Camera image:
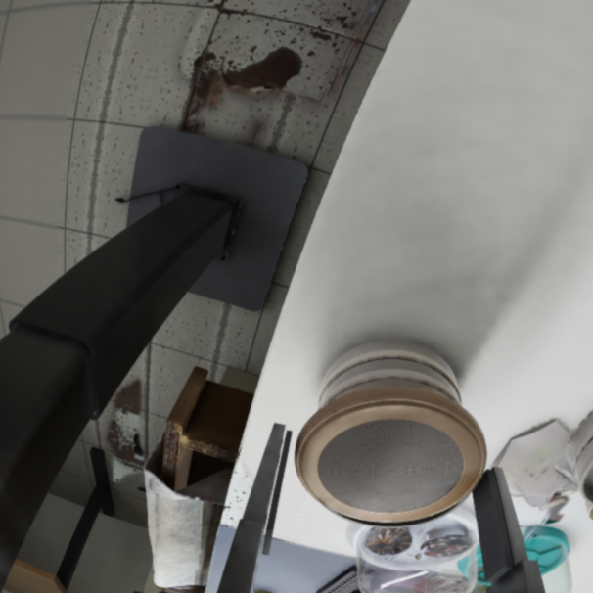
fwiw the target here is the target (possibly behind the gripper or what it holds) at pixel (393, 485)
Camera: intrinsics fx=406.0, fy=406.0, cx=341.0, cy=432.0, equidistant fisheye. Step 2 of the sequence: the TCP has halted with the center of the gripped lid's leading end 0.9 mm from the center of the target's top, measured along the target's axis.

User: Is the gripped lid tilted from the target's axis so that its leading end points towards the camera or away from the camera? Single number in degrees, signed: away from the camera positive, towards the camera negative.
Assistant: 0
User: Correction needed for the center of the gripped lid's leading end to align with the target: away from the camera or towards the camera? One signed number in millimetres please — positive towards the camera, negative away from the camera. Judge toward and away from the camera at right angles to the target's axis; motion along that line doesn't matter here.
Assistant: -16
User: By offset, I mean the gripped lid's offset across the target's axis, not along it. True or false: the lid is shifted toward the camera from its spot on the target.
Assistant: True
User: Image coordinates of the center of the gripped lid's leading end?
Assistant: (390, 461)
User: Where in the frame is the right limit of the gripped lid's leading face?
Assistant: (485, 457)
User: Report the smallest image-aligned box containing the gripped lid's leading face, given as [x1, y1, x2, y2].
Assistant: [295, 385, 485, 514]
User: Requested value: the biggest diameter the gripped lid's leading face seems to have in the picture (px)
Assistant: 190 px
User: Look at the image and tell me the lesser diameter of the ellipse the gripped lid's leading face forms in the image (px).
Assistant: 128 px
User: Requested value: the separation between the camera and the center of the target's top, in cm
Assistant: 16.4 cm
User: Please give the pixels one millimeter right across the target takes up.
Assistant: 2.5
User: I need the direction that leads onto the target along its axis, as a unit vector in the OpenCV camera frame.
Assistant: [0.06, -0.71, 0.70]
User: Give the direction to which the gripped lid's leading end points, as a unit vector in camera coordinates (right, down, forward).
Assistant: [0.05, -0.71, 0.70]
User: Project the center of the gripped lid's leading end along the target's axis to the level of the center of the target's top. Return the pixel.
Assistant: (390, 459)
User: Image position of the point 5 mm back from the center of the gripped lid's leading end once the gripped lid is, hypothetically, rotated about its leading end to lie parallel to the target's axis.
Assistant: (391, 471)
